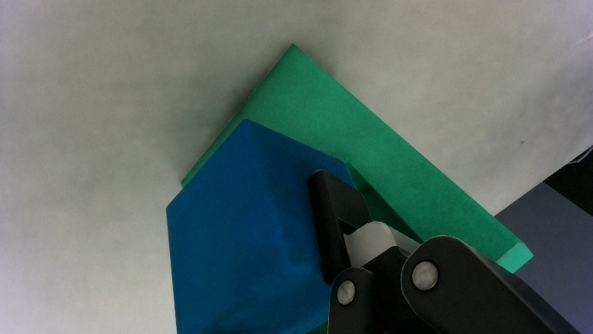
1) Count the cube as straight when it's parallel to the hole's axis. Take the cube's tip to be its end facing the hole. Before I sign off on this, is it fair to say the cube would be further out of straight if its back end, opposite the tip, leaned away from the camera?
Yes
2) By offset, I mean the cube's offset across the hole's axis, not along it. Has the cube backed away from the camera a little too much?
Yes
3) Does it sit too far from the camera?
Yes.
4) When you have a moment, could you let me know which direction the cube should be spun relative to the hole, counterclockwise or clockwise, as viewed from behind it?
Counterclockwise
